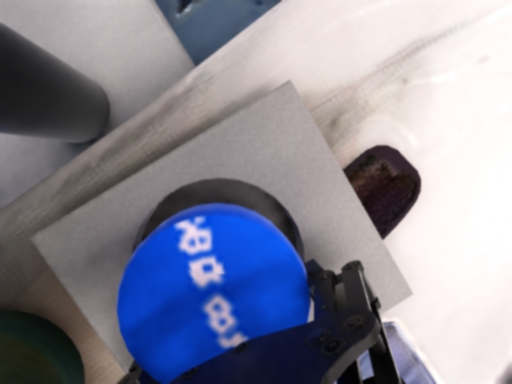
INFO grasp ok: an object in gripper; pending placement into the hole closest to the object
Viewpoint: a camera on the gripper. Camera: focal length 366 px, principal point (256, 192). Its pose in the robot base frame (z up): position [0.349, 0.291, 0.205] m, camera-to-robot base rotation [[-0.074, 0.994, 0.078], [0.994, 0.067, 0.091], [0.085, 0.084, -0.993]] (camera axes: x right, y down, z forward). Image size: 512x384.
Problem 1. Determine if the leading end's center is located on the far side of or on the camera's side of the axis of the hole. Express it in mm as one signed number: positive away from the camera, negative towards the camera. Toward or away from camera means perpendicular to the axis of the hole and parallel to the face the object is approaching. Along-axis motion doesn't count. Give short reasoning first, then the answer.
Leading end at (217, 284), hole at (219, 264)
Gap along the axis ≈ 2.5 mm
Pushed straight in, it lands at (217, 282)
Its miss has a component of 17.7 px away from the camera
Scale that way ≈ 2.17 px/mm
Offset = 17.7 / 2.17 = 8.2 mm
Answer: 8.2
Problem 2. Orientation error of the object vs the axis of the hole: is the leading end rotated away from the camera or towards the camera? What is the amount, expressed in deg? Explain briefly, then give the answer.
If it were straight, the object would be seen about 19° from end-on
It's seen about 21° from end-on
Its back end leans 21 - 19 = 2° away from the camera, so its leading end points towards the camera
Answer: Towards, 2°
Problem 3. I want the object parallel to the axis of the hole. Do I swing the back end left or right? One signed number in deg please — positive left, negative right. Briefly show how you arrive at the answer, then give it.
Leading end at (217, 284)
30 mm back along its center line: (215, 314)
If it were straight, that would be at (215, 311)
The difference has a component of 0.1 px right
At about 2.77 px/mm, that's 0.1 / 2.77 = 0.0 mm
Its back end leans asin(0.0 / 30) = 0° that way
Answer: 0
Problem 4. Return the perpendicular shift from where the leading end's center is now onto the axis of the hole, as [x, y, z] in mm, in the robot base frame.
[-8.1, 0.4, 0.0]
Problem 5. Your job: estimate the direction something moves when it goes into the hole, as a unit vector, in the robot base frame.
[0.00, 0.00, -1.00]
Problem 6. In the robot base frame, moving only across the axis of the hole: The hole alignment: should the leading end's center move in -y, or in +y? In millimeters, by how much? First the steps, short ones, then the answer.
Move right ≈ 0.5 mm, along [-0.01, 1.00, 0.00]
Move away from the camera ≈ -8.1 mm, along [1.00, 0.01, 0.00]
y: 0.5 × 1.0 + -8.1 × 0.01 = 0.4 mm
Answer: +y, 0.4 mm
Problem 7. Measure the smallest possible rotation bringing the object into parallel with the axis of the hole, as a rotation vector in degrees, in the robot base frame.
[0, -2, 0]
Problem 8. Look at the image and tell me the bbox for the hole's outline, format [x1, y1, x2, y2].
[131, 178, 304, 347]
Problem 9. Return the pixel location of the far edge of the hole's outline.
(215, 348)
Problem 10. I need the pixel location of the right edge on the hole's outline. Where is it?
(305, 267)
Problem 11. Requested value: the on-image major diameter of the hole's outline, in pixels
175 px
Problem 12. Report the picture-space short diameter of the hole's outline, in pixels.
168 px
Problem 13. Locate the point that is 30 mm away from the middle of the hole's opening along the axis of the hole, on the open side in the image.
(218, 287)
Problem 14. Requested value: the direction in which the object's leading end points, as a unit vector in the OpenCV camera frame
[-0.08, -0.12, 0.99]
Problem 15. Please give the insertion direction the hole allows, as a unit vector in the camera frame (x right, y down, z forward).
[-0.09, -0.08, 0.99]
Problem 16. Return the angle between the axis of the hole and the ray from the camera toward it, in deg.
16°
